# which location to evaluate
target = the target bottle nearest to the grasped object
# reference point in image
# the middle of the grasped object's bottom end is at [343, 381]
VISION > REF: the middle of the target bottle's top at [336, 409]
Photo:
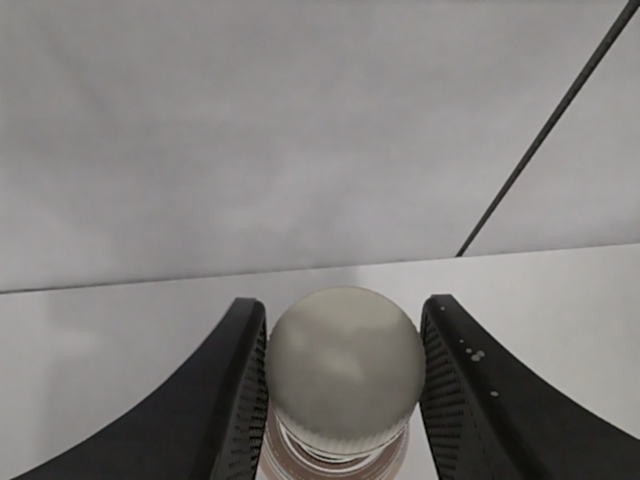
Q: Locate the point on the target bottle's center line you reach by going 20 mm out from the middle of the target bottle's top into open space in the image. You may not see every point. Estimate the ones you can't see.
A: [339, 402]
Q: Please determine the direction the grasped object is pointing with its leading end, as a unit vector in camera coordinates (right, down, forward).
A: [0.00, 0.52, 0.86]
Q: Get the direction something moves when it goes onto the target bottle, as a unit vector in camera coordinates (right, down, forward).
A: [0.00, 0.34, 0.94]
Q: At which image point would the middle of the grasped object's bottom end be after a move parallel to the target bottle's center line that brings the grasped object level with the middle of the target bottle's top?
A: [342, 382]
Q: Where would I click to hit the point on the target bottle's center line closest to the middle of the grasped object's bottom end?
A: [337, 408]
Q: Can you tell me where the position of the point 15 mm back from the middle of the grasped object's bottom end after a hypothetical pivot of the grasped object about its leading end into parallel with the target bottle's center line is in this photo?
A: [345, 372]
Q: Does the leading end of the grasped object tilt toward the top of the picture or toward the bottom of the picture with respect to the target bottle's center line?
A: down
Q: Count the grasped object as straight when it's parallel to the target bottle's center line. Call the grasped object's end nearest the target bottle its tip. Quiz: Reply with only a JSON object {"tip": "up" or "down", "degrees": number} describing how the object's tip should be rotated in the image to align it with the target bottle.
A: {"tip": "up", "degrees": 11}
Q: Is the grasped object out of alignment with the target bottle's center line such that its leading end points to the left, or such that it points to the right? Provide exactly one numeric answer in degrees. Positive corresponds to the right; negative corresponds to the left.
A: 0
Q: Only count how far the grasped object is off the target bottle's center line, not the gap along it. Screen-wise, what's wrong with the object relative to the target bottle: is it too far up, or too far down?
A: It's too far up on the screen.
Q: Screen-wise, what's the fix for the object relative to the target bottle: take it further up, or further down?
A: Take it further down on the screen.
